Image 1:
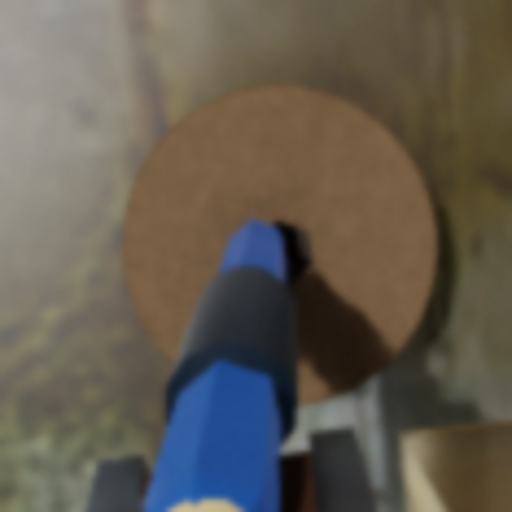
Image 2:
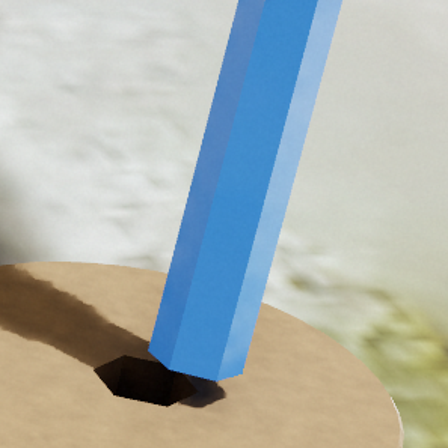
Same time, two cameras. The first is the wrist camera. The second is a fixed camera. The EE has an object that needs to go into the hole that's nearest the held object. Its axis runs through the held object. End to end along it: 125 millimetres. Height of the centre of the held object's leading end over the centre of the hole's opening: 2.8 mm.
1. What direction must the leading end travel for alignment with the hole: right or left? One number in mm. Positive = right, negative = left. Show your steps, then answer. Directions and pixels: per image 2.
Leading end at [195, 362], hole at [145, 380]
Gap along the axis ≈ 2.8 mm
Pushed straight in, it lands at [189, 387]
Its miss has a component of 44.1 px right
Scale that way ≈ 10.28 px/mm
Offset = 44.1 / 10.28 = 4.3 mm
=> -4.3
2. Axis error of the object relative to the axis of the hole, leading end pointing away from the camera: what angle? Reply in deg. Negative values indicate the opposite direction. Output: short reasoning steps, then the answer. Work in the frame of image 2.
Leading end at [195, 362]
30 mm back along its center line: [272, 68]
If it were straight, that would be at [258, 79]
The difference has a component of 16.7 px farther from the camera
At about 4.01 px/mm, that's 16.7 / 4.01 = 4.2 mm
Its back end leans asin(4.2 / 30) = 8° that way, so its leading end points closer to the camera
=> -8
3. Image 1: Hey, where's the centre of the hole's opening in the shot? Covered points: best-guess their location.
[283, 253]
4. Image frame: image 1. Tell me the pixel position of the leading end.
[257, 248]
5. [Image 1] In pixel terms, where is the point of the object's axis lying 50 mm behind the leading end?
[244, 324]
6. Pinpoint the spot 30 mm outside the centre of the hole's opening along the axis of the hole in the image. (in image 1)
[299, 266]
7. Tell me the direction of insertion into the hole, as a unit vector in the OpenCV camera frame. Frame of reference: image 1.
[-0.11, -0.30, 0.95]
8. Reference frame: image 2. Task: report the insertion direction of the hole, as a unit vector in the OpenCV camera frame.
[-0.16, 0.84, 0.52]
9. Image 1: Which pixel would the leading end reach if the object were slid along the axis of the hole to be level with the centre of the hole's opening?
[256, 247]
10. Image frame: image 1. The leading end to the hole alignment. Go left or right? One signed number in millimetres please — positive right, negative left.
4.2
